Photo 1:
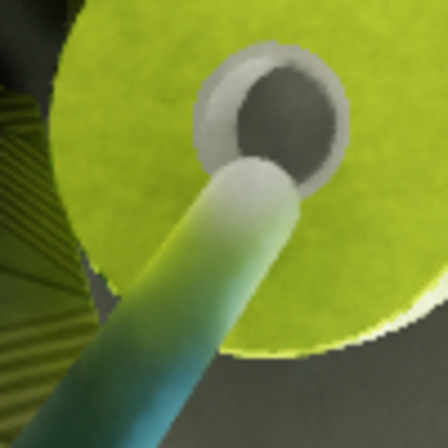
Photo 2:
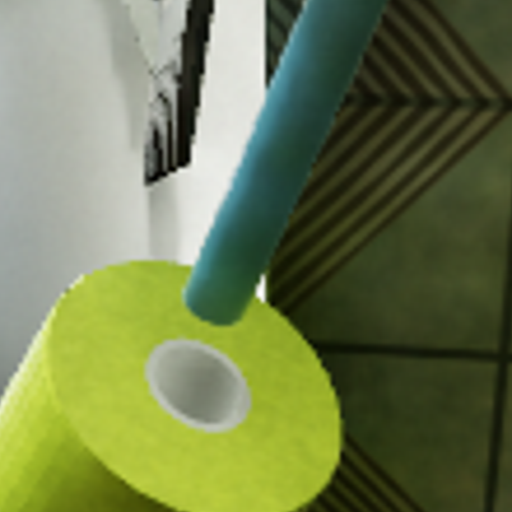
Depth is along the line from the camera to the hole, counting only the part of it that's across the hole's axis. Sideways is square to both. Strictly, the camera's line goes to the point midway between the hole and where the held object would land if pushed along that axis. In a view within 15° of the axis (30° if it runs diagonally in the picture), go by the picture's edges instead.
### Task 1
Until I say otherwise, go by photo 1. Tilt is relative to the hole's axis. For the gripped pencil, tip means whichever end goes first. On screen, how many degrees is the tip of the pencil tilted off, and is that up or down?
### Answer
14°, up
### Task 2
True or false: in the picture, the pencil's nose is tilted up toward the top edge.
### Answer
True
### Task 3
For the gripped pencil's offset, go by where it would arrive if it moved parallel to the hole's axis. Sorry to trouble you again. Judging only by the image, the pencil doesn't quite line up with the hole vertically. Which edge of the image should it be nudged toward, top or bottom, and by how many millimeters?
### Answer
Top, 5.4 mm
